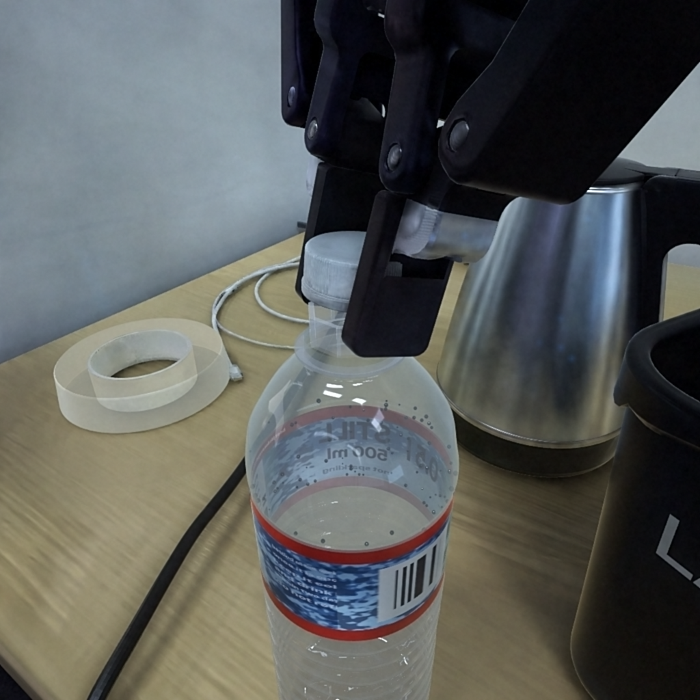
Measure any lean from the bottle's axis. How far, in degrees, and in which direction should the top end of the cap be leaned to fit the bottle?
4° to the left
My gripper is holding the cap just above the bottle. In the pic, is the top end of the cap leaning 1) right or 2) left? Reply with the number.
1
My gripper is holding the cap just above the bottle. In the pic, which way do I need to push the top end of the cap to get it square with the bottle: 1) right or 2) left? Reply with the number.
2
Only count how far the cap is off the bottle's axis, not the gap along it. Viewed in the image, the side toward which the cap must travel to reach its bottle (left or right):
Left
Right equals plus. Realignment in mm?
-1.6 mm
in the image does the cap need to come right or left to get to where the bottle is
left
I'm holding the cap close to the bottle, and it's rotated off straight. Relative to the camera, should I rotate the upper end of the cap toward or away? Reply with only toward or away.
toward
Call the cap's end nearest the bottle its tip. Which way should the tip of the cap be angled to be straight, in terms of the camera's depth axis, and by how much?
Away from the camera, 2°
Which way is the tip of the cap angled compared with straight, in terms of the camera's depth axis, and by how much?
Toward the camera, 2°
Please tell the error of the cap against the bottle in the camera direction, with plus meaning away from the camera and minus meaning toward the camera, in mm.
+2.5 mm
